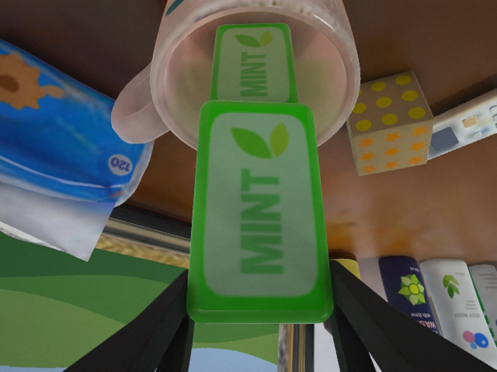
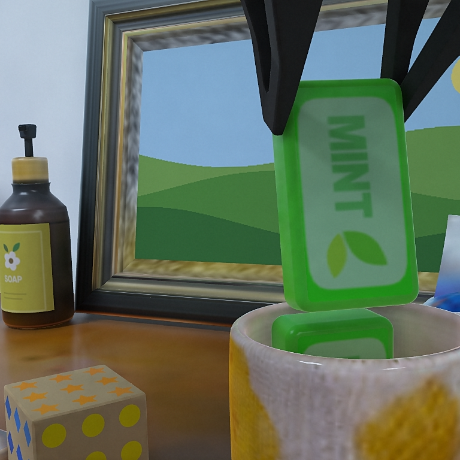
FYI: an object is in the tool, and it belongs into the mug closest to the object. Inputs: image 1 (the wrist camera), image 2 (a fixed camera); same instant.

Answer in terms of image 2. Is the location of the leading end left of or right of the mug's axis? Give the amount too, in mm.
Left, 0.4 mm

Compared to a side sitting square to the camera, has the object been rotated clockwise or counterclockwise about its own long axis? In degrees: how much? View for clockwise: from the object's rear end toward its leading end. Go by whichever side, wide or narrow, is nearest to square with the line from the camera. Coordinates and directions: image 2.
Counterclockwise, 19°

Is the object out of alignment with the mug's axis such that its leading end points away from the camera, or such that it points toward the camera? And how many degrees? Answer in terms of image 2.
Toward, 9°

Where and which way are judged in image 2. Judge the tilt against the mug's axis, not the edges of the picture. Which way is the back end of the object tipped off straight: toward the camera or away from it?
The back end is tipped away from the camera.

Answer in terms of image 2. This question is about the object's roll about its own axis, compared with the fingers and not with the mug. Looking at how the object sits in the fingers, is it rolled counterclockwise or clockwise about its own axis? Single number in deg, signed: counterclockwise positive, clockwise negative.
-6

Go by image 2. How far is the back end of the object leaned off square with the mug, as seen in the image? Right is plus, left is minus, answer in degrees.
-4°

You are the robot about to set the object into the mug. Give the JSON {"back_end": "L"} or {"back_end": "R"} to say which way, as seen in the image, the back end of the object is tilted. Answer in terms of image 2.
{"back_end": "L"}

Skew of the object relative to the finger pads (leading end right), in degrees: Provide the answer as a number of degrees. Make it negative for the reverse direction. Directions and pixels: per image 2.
-1
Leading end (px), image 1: [255, 114]
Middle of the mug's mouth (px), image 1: [254, 104]
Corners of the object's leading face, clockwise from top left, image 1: [205, 96], [309, 101], [298, 129], [207, 126]
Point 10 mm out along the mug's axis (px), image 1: [254, 120]
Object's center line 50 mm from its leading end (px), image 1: [257, 221]
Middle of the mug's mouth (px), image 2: [352, 323]
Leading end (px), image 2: [351, 307]
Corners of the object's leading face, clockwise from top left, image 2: [288, 310], [393, 301], [417, 304], [303, 313]
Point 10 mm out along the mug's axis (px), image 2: [352, 297]
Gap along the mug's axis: 6.3 mm
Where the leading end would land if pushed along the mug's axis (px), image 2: [351, 323]
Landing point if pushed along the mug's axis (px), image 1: [255, 105]
